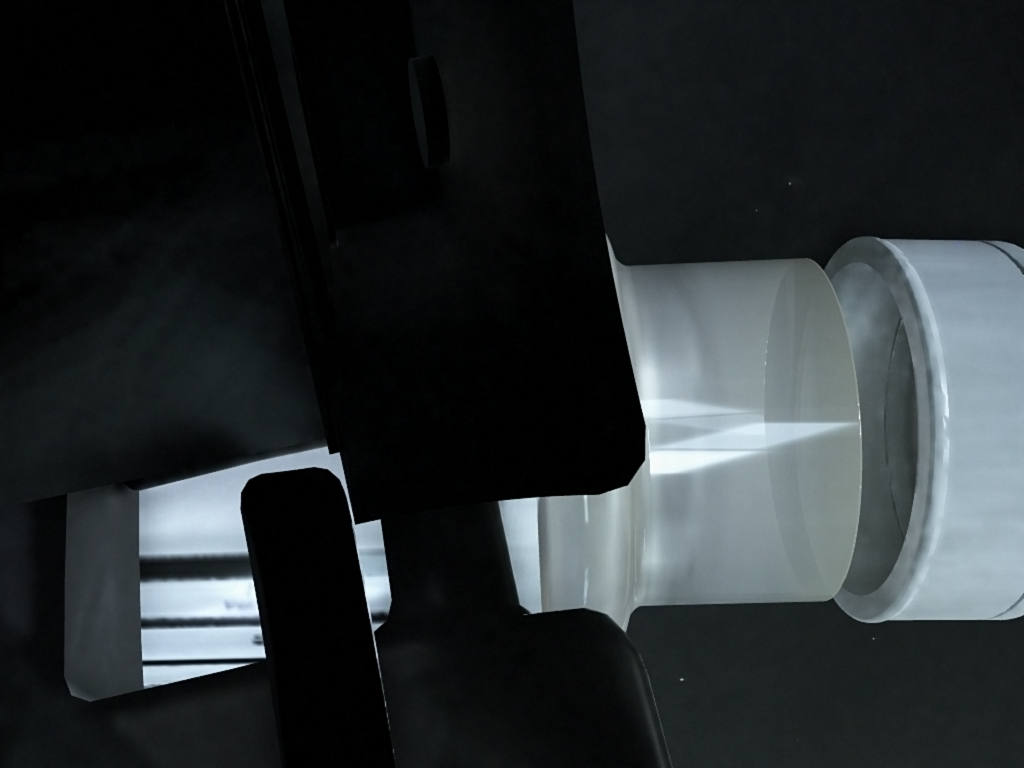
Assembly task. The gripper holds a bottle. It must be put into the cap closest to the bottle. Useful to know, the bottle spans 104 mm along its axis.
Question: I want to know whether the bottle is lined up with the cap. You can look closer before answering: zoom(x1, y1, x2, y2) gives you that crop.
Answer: zoom(424, 168, 1024, 768)
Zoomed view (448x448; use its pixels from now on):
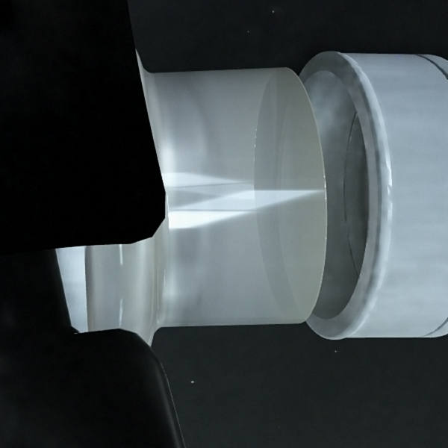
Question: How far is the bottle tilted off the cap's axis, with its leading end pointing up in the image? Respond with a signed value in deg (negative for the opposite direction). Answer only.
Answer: 2.4
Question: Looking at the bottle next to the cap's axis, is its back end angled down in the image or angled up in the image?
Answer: down
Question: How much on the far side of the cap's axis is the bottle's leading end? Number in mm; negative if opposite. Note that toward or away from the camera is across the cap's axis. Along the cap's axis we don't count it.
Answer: -2.9
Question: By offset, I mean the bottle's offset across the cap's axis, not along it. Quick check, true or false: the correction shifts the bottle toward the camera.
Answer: False
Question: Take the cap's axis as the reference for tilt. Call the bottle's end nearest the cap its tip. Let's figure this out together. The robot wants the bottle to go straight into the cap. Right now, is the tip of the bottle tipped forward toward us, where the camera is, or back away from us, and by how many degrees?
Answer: Forward toward us, 1.6 degrees.
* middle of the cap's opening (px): [317, 193]
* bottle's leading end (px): [284, 194]
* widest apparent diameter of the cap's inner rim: 248 px
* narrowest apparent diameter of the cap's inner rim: 88 px
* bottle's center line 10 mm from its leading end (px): [212, 196]
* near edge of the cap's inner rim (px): [370, 193]
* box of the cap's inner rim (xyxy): [281, 70, 369, 318]
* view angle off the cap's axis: 70.8°
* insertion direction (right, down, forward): [1.00, 0.00, -0.02]
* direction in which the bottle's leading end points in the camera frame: [1.00, -0.04, -0.05]
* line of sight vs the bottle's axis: 74.8°
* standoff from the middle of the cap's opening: 5.5 mm
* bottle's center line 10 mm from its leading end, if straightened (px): [212, 193]
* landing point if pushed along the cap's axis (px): [324, 194]
